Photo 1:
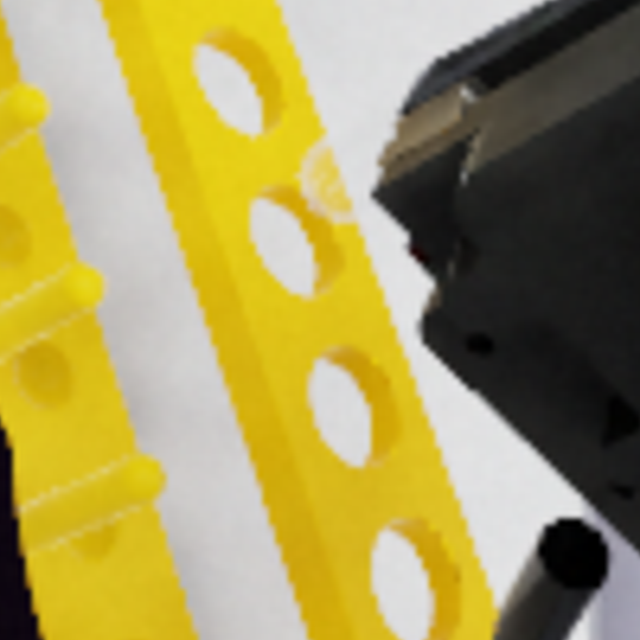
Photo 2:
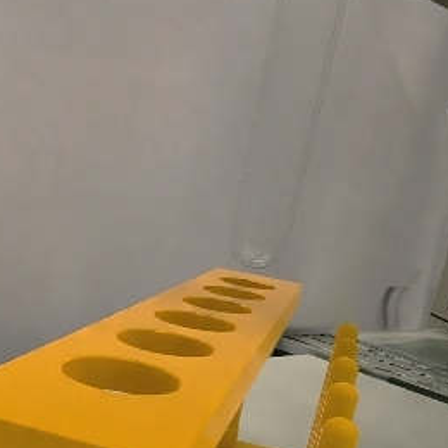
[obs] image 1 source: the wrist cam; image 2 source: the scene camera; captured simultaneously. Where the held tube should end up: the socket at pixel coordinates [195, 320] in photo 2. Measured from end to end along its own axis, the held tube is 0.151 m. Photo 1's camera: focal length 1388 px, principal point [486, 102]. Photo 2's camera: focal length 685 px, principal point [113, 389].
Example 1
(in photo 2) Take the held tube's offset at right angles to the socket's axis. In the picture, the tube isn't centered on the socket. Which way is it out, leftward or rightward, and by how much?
Rightward, 11.6 mm
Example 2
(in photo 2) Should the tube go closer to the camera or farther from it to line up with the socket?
Farther
